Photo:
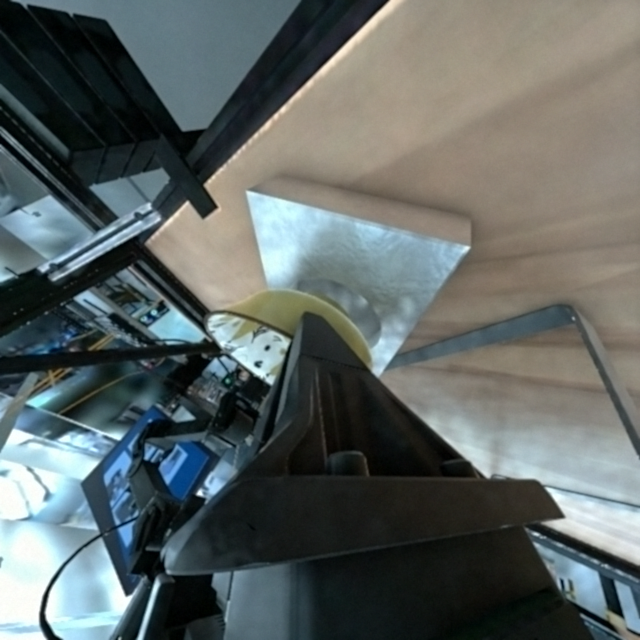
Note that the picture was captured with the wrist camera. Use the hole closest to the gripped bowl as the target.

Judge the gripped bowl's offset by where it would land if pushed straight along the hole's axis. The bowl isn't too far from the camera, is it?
No, it isn't.
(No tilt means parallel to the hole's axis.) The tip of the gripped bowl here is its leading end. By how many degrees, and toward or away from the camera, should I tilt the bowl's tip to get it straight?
3 degrees, away from the camera.
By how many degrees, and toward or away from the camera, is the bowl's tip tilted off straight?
3 degrees, toward the camera.
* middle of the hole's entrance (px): (329, 320)
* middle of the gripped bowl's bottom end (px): (322, 315)
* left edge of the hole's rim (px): (286, 294)
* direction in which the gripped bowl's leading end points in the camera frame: [0.44, -0.73, 0.52]
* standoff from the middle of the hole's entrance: 0.42 cm
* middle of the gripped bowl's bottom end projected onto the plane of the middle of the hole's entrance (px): (324, 311)
